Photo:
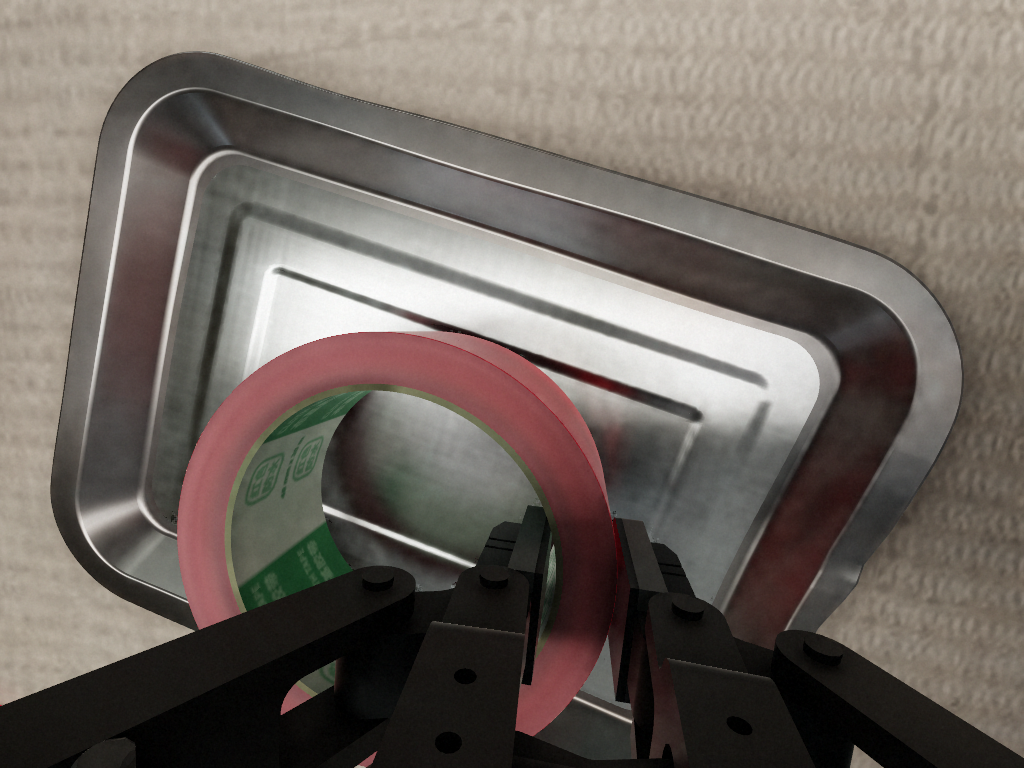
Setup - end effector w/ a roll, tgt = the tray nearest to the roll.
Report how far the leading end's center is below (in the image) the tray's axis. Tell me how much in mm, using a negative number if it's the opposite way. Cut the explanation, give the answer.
11
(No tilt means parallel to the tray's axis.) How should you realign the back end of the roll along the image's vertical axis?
Tilt it down
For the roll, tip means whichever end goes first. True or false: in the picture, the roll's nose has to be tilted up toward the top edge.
True
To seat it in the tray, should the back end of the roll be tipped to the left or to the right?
left
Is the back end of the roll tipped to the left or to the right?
right
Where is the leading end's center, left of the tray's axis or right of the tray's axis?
right
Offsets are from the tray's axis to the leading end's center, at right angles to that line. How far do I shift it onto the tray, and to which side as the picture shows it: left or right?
3 mm to the left
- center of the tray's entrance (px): [429, 456]
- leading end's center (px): [436, 497]
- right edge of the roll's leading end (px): [605, 506]
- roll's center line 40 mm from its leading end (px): [390, 553]
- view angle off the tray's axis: 25°
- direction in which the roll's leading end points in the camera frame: [0.12, -0.10, 0.99]
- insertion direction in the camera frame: [0.15, -0.17, 0.97]
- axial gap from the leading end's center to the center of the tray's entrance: 5 mm
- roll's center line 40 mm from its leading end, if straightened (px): [385, 565]
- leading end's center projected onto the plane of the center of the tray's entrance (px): [441, 491]
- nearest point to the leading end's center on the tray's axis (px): [424, 461]
